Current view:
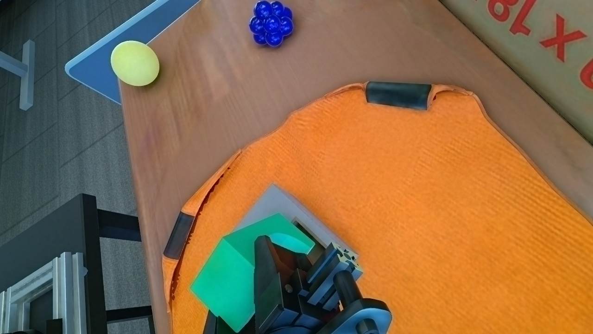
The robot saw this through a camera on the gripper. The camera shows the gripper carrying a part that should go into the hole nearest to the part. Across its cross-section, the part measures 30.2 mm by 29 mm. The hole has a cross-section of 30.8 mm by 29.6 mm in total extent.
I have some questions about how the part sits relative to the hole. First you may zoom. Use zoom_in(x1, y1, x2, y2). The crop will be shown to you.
zoom_in(200, 140, 370, 310)
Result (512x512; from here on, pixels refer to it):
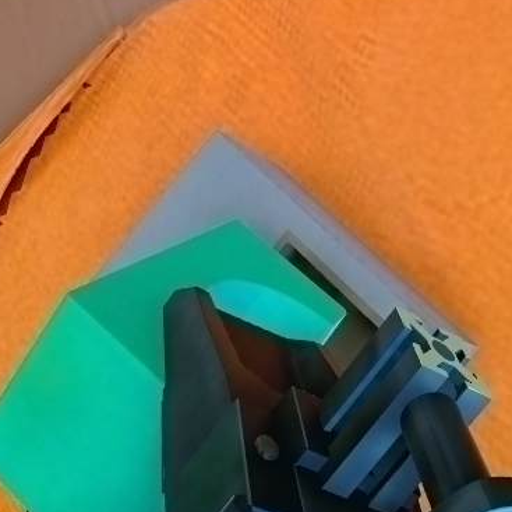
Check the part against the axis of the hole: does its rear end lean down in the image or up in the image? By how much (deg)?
down, 20°
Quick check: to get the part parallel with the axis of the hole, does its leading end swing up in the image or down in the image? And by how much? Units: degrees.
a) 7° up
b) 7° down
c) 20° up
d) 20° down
d
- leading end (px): (250, 320)
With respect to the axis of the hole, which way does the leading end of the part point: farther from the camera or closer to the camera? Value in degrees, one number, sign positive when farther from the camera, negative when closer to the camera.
4
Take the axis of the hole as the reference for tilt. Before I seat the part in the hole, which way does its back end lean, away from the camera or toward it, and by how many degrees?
Toward the camera, by 4 degrees.
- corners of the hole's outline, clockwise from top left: (287, 241), (387, 336), (288, 455), (196, 351)
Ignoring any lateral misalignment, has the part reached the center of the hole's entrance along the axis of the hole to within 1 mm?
no
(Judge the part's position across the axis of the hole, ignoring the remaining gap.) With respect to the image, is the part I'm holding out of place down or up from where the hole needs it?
up
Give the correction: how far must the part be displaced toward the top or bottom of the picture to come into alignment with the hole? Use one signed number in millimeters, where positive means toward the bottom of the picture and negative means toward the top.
+3 mm
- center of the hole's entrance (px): (288, 344)
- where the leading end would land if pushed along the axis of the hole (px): (270, 324)
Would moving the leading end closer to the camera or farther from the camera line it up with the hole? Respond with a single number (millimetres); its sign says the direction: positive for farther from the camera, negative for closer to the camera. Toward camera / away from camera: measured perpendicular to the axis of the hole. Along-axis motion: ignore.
-5
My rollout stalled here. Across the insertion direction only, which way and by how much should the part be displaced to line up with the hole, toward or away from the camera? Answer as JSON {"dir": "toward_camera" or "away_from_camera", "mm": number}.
{"dir": "toward_camera", "mm": 5}
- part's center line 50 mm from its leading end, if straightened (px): (116, 293)
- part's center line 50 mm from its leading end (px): (121, 414)
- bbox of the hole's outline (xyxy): [196, 241, 387, 455]
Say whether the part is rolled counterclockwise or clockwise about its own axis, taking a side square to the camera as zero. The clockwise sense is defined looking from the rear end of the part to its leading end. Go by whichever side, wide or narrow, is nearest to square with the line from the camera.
counterclockwise
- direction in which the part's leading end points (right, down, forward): [0.34, -0.03, 0.94]
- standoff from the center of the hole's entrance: 10 mm
